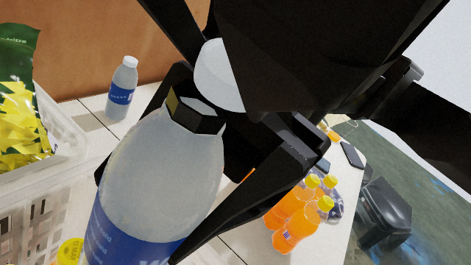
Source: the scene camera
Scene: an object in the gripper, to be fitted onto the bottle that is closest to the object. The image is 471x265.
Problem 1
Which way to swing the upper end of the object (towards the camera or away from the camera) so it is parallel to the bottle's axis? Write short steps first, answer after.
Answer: If it were straight, the object would be seen about 65° from end-on
It's seen about 53° from end-on
Its upper end leans 65 - 53 = 12° towards the camera, so its lower end points away from the camera
=> Away
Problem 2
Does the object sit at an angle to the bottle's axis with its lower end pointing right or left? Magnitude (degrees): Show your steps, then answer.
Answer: Lower end at [230, 84]
10 mm back along its center line: [239, 64]
If it were straight, that would be at [241, 63]
The difference has a component of 1.9 px left
At about 2.7 px/mm, that's 1.9 / 2.7 = 0.7 mm
Its upper end leans asin(0.7 / 10) = 4° that way, so its lower end points right
=> Right, 4 degrees
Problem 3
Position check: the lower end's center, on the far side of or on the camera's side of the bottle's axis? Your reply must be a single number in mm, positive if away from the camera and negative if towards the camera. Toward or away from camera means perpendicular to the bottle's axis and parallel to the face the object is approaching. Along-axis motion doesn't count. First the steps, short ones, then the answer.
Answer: Lower end at [230, 84], bottle at [203, 97]
Gap along the axis ≈ 6.2 mm
Pushed straight on, it lands at [223, 96]
Its miss has a component of 10.0 px away from the camera
Scale that way ≈ 1.22 px/mm
Offset = 10.0 / 1.22 = 8.2 mm
=> +8.2
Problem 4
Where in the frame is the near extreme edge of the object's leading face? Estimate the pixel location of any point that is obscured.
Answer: [219, 107]
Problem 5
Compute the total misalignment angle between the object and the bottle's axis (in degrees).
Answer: 13 degrees
